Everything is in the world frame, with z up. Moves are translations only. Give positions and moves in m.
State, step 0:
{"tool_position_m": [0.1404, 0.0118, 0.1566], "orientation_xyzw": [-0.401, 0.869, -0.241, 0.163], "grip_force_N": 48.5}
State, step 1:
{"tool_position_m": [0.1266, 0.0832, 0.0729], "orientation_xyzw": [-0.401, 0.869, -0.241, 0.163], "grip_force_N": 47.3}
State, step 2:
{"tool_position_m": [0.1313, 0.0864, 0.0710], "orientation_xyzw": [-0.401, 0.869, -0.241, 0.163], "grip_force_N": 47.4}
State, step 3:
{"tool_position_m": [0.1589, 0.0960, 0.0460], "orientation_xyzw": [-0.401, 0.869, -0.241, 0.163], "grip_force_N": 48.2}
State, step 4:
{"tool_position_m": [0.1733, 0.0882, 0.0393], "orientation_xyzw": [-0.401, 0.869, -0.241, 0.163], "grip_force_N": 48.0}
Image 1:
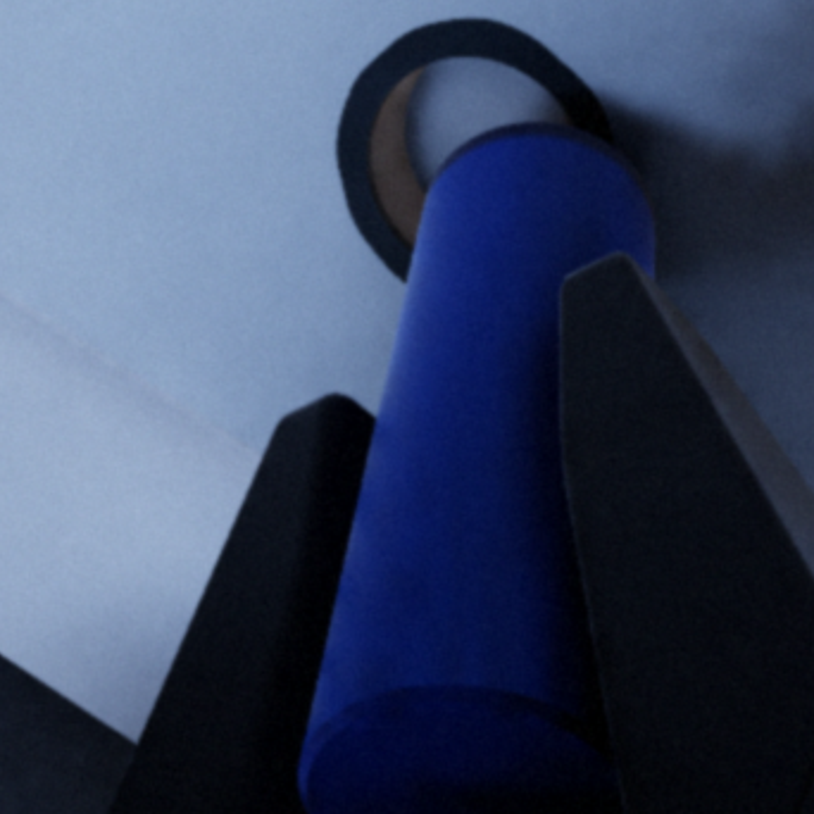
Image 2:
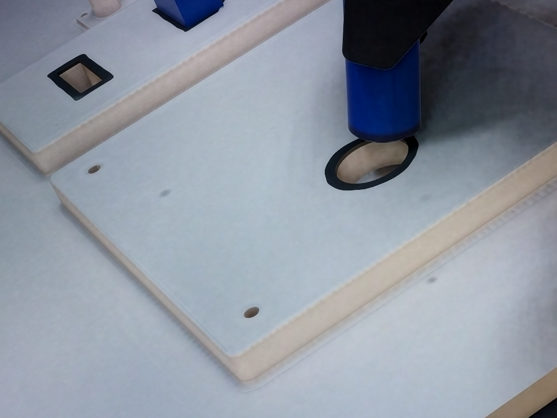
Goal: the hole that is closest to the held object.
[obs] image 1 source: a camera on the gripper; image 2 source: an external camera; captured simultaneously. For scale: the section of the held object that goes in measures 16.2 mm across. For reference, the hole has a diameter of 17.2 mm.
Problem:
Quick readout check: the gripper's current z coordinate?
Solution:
0.0393
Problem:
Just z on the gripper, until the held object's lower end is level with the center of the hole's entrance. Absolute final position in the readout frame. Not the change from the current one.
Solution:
[0.1733, 0.0882, 0.0348]
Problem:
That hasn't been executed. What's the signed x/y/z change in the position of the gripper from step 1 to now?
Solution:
[0.0467, 0.0050, -0.0336]
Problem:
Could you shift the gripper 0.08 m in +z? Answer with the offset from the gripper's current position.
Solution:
[0.0000, 0.0000, 0.0800]
